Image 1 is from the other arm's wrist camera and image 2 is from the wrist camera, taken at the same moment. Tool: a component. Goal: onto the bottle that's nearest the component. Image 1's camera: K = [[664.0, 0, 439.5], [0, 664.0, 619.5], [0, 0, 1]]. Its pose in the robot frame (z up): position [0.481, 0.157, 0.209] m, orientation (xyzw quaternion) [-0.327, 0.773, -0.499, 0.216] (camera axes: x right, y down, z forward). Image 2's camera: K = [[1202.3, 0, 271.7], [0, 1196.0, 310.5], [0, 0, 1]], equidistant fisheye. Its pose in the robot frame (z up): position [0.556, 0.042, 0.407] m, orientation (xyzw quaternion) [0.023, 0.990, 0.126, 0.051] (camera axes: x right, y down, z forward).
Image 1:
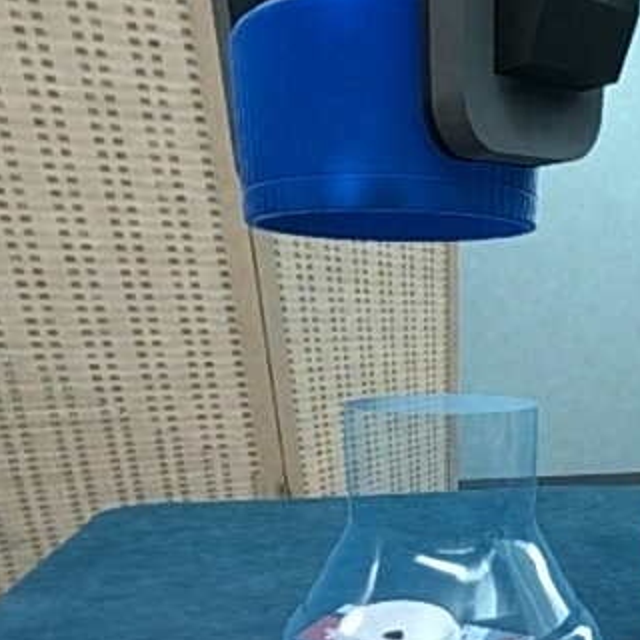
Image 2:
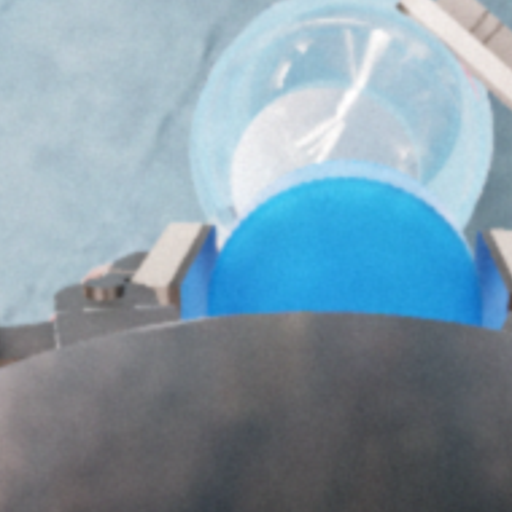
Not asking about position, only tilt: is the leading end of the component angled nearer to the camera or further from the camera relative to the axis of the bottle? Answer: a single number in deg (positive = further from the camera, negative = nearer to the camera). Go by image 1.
+1
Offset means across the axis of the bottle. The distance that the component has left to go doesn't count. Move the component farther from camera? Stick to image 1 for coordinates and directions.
Yes
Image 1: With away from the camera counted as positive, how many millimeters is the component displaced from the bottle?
-12 mm
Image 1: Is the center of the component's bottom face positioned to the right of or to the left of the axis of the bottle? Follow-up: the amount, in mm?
Left, 7 mm
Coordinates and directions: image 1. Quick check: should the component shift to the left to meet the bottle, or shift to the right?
It should shift to the right.
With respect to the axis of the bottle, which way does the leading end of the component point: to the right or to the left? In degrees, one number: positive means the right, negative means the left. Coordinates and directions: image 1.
-1
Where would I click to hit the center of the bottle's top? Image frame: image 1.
[441, 401]
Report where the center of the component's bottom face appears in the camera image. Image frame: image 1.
[392, 229]
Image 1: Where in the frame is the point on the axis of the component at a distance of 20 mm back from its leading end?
[389, 50]
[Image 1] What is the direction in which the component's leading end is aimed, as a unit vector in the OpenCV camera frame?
[-0.01, 0.91, 0.42]
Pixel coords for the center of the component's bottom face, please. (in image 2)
[346, 285]
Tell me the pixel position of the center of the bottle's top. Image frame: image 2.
[325, 182]
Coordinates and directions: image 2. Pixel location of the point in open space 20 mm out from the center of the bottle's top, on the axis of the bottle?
[318, 200]
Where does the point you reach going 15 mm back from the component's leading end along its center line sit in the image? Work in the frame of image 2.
[344, 308]
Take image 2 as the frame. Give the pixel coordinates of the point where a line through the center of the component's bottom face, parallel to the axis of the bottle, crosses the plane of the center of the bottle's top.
[350, 253]
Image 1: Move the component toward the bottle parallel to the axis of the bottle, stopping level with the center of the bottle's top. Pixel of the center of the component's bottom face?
[398, 410]
